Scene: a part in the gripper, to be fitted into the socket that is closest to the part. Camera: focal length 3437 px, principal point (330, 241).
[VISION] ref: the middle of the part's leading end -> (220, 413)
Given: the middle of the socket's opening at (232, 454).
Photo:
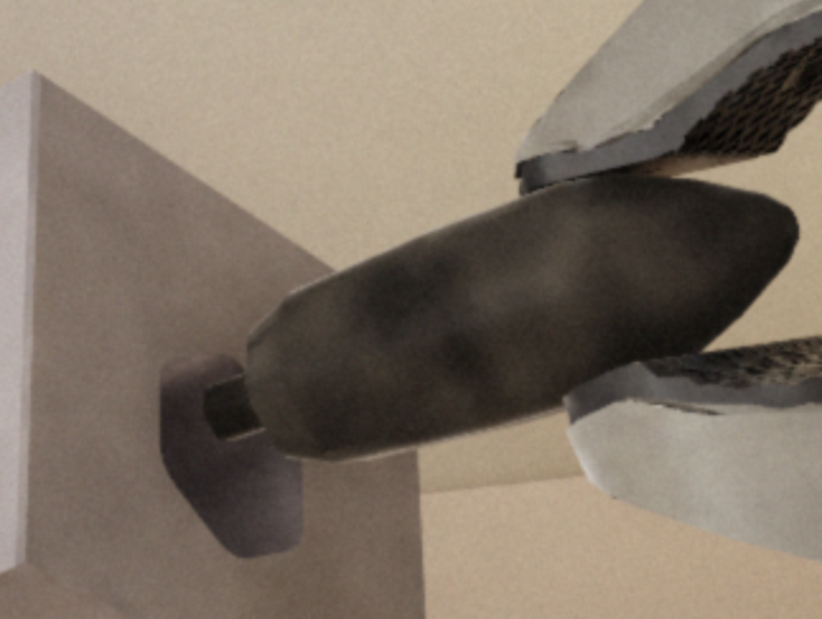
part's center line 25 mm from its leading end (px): (457, 334)
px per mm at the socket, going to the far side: 6.1
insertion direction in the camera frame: [-0.76, 0.39, 0.51]
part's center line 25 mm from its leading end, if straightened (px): (439, 305)
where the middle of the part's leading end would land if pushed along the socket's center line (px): (180, 432)
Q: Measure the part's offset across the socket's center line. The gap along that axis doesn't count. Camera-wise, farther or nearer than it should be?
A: Nearer
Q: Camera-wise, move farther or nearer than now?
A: Farther
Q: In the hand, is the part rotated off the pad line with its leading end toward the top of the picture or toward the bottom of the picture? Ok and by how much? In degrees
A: 1.0 deg down
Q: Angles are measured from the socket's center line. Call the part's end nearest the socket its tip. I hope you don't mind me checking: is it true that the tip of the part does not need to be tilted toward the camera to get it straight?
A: Yes
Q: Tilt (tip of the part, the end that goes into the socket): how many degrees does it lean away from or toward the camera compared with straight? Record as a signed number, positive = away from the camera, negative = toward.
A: -2.5°
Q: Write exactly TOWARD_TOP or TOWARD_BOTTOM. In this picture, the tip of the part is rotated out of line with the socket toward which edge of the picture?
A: TOWARD_TOP
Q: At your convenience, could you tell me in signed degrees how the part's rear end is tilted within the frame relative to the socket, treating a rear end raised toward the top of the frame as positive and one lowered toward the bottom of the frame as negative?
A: -6.7°
